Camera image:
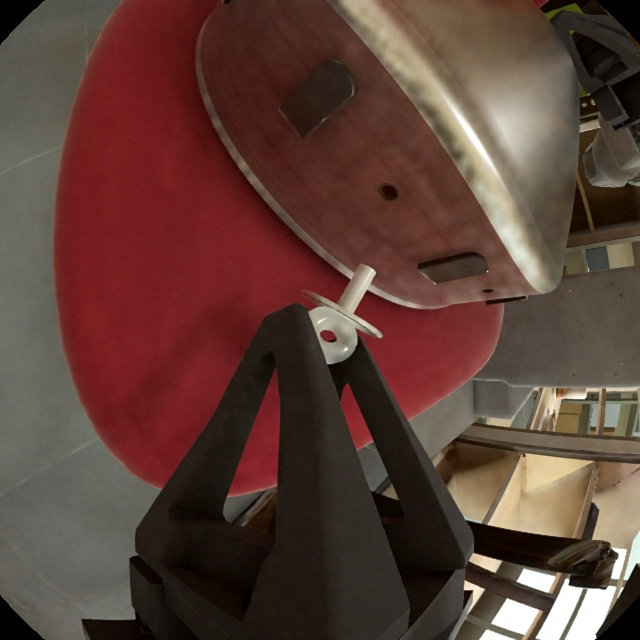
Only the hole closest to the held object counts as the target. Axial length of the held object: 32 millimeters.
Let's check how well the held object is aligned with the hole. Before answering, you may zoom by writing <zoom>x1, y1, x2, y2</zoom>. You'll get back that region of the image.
<zoom>250, 150, 490, 390</zoom>
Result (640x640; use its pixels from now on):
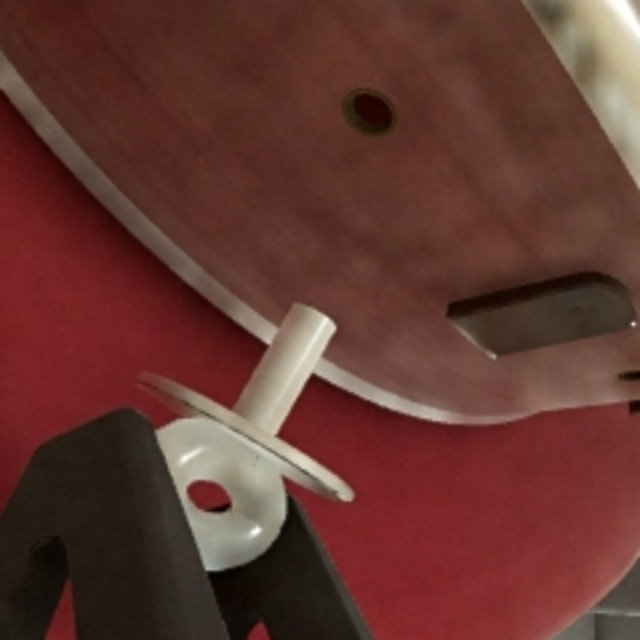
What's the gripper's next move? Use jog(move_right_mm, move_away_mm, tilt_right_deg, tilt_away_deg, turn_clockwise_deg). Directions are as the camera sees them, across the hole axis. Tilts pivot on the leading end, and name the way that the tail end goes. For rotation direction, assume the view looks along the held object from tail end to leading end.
jog(-5.2, -2.9, 3, -22, 0)
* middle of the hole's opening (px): (369, 114)
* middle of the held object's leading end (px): (314, 316)
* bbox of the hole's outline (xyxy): [347, 94, 391, 132]
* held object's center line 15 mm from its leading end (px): (248, 431)
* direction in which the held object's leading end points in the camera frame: [0.50, -0.87, 0.01]
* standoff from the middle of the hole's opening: 33 mm
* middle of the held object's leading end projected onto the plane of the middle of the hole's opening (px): (396, 145)
